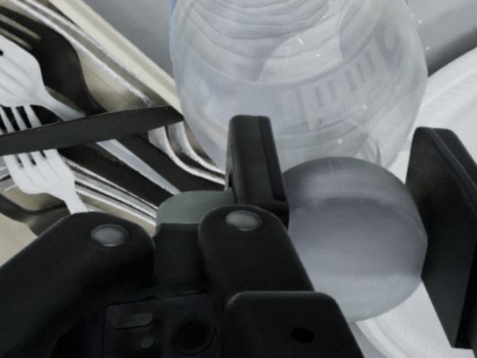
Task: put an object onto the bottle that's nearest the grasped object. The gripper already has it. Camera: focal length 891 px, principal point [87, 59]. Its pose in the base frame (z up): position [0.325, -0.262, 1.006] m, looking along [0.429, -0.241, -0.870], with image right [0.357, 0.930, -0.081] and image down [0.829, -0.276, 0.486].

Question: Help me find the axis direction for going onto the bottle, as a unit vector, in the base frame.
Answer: [0.00, 0.00, -1.00]
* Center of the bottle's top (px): [325, 194]
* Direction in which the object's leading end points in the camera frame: [0.08, -0.49, 0.87]
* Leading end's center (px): [331, 219]
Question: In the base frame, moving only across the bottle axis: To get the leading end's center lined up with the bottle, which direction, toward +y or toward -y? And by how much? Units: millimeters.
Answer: 0.3 mm -y
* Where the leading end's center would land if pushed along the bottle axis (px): [320, 173]
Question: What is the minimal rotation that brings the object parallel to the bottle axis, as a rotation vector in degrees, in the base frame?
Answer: [0, 0, 0]
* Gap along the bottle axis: 14.0 mm
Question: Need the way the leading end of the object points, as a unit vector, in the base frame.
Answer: [-0.01, 0.00, -1.00]
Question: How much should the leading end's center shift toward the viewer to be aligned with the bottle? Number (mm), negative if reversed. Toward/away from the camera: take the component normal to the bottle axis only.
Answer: -5.2
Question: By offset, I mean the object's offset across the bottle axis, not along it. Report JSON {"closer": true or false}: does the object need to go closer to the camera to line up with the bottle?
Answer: {"closer": false}
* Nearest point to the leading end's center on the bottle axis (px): [337, 240]
